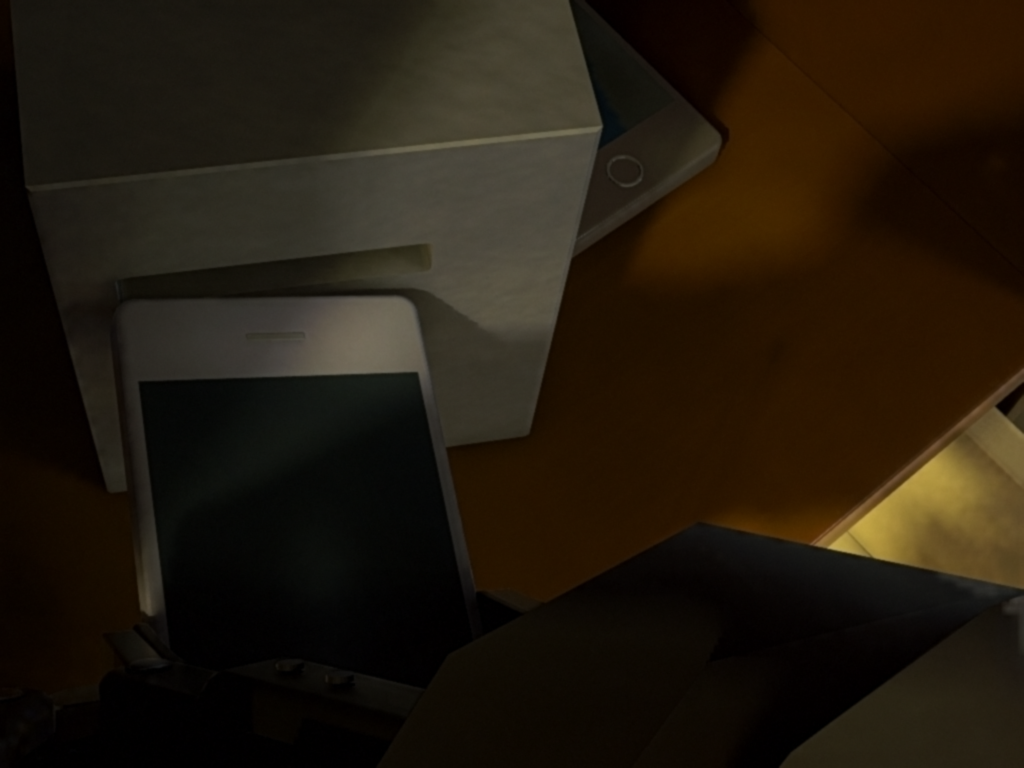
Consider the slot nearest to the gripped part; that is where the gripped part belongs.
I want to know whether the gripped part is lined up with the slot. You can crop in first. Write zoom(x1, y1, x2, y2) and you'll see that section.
zoom(0, 50, 600, 650)
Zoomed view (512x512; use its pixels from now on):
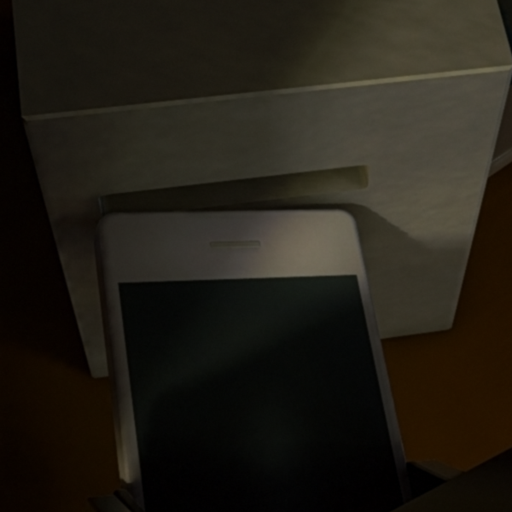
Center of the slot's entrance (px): (236, 191)
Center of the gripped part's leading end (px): (226, 217)
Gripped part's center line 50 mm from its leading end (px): (264, 447)
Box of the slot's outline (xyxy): [97, 164, 370, 219]
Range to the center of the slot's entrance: 29.1 cm
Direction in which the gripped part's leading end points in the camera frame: [-0.21, -0.87, 0.45]
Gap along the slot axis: 3 mm
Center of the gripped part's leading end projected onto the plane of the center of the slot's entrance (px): (224, 203)

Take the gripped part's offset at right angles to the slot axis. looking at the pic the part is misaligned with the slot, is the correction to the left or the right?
to the right

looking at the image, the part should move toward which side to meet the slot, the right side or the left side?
the right side

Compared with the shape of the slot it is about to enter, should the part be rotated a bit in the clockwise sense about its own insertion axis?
No

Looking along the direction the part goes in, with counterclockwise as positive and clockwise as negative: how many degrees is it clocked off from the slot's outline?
-13°

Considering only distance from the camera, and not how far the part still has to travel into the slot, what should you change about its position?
Move it closer to the camera

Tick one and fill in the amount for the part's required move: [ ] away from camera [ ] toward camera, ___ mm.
Toward camera, 4 mm

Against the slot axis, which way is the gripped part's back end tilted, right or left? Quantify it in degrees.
Right, 1°

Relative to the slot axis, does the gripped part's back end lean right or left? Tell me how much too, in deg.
Right, 1°
